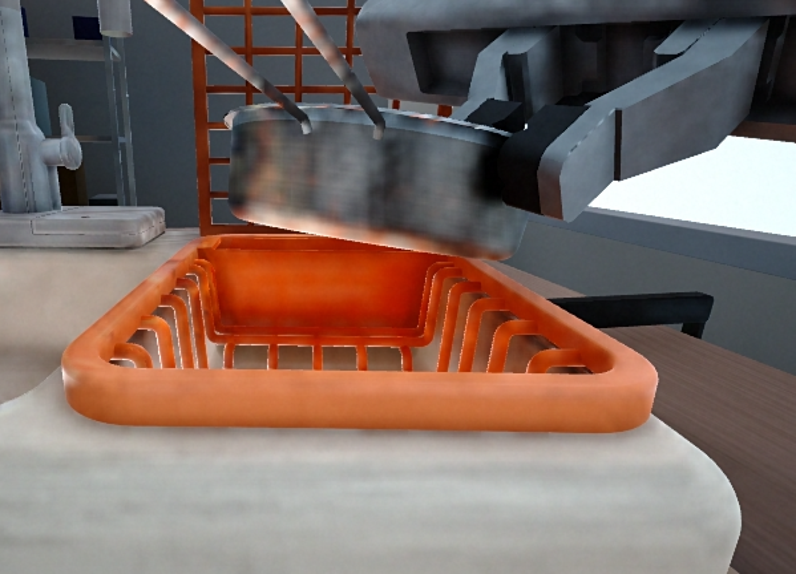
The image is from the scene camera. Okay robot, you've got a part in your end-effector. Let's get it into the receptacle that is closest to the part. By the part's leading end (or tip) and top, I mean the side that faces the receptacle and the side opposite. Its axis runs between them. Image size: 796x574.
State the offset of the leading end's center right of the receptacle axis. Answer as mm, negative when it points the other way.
11
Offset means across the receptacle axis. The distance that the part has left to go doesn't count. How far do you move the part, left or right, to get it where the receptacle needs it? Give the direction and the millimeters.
11 mm left
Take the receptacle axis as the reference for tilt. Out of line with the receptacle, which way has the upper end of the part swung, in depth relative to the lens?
Away from the lens
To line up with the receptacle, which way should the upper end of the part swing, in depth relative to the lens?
Toward the lens
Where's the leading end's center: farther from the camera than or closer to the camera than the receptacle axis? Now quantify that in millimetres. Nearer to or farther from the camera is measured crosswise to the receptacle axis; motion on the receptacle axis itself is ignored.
closer, 6 mm
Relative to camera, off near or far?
Near
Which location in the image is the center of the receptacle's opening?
[329, 273]
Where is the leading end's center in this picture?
[364, 238]
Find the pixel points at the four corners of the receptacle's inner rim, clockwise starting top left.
[73, 366], [206, 235], [430, 237], [644, 373]
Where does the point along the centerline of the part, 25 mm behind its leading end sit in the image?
[378, 159]
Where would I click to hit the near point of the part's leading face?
[374, 244]
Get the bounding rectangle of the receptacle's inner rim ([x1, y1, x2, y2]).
[73, 235, 644, 373]
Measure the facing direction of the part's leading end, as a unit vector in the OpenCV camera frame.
[-0.15, 0.98, 0.16]
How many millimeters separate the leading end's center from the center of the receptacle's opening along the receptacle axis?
14 mm
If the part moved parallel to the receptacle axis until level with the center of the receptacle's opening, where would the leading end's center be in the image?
[361, 279]
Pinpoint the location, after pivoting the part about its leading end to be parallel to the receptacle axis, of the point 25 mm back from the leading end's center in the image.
[368, 157]
